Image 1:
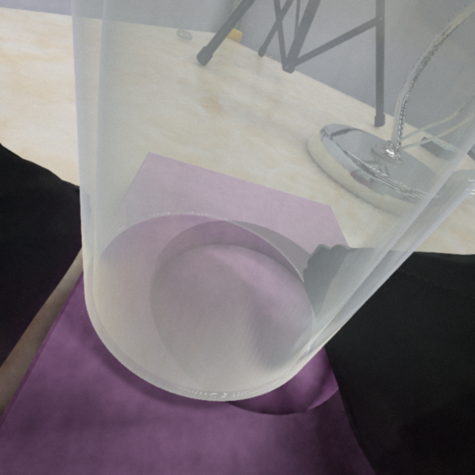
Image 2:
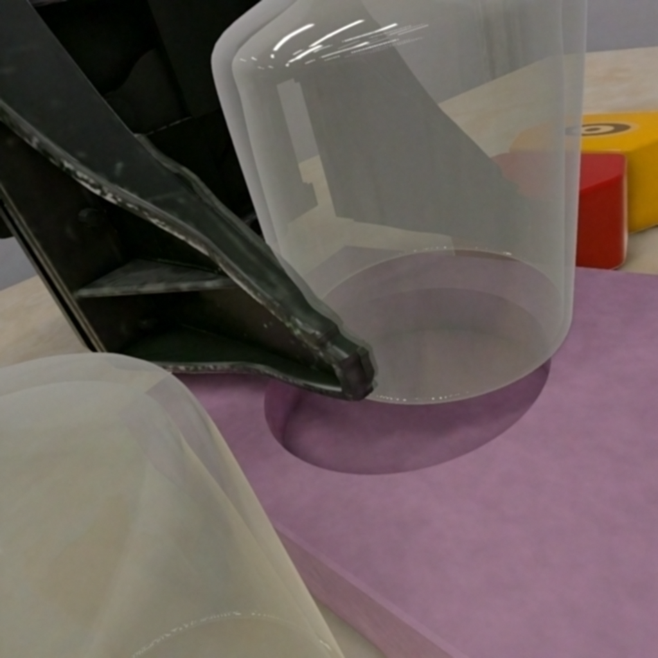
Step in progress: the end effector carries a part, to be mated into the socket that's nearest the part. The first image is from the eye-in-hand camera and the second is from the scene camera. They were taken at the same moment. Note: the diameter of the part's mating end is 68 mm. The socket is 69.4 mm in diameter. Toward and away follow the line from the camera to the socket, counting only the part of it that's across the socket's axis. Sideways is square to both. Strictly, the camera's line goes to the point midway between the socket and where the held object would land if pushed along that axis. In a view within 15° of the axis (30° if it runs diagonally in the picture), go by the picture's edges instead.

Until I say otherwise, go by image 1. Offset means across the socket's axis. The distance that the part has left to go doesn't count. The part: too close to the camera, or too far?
Too close

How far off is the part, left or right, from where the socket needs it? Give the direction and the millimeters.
14.6 mm left

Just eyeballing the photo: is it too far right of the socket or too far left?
It's too far left.

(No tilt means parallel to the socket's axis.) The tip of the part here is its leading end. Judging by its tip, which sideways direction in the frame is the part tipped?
Right

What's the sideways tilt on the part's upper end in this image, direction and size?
Left, 3°

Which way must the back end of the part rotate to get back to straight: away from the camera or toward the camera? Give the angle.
Toward the camera, 5°
